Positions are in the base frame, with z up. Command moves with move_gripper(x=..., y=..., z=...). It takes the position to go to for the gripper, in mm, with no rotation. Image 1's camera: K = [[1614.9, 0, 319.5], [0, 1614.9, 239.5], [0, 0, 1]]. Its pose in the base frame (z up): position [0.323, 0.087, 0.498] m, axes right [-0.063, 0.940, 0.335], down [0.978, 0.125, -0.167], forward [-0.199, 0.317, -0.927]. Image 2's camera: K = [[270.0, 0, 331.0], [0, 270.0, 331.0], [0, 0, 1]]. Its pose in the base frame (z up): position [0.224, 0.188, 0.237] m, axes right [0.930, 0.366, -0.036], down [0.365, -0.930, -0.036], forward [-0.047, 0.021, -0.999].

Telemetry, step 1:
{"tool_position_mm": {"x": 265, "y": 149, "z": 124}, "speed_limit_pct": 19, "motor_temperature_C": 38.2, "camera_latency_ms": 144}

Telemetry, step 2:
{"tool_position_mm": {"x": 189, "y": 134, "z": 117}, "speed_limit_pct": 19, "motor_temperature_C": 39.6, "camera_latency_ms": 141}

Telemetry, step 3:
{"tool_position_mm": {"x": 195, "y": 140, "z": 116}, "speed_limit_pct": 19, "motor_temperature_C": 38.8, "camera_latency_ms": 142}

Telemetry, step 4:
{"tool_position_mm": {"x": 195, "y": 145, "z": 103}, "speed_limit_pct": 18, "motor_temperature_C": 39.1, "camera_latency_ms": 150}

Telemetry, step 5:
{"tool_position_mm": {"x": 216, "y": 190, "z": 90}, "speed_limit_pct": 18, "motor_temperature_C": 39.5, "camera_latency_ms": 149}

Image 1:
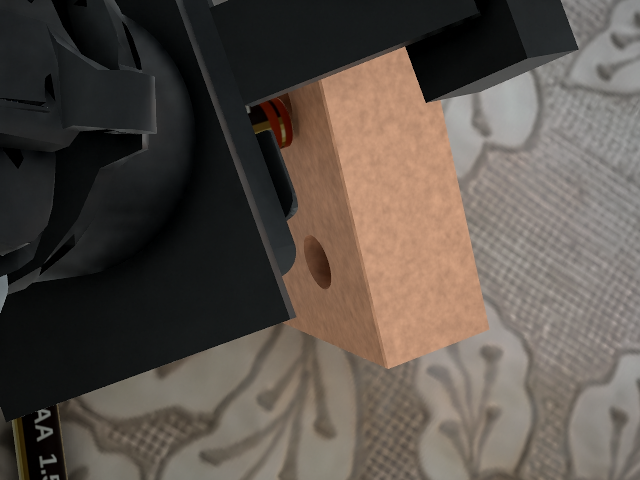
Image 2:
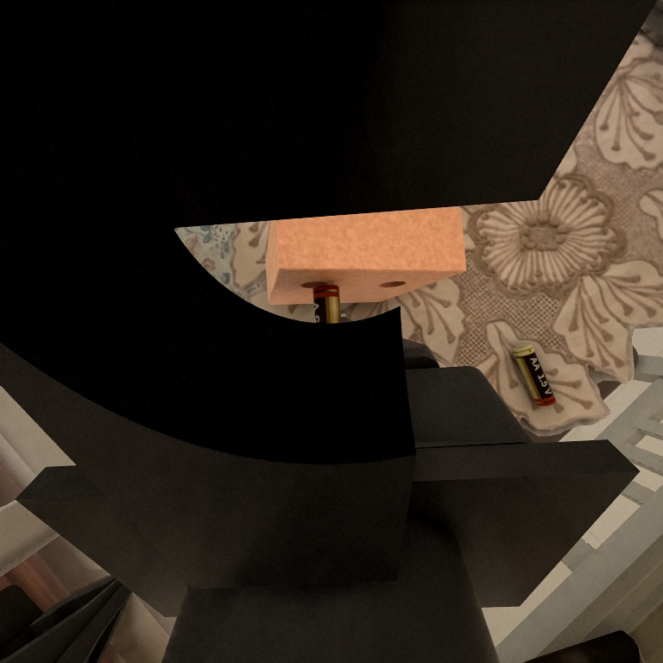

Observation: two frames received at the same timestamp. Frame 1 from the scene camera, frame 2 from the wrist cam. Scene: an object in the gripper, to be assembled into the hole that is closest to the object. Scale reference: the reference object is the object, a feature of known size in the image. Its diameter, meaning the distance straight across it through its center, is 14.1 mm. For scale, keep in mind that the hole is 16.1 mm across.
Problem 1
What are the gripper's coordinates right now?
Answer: {"x": 216, "y": 190, "z": 90}

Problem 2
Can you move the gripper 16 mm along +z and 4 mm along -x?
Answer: move_gripper(x=212, y=190, z=106)

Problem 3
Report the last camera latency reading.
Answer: 149 ms
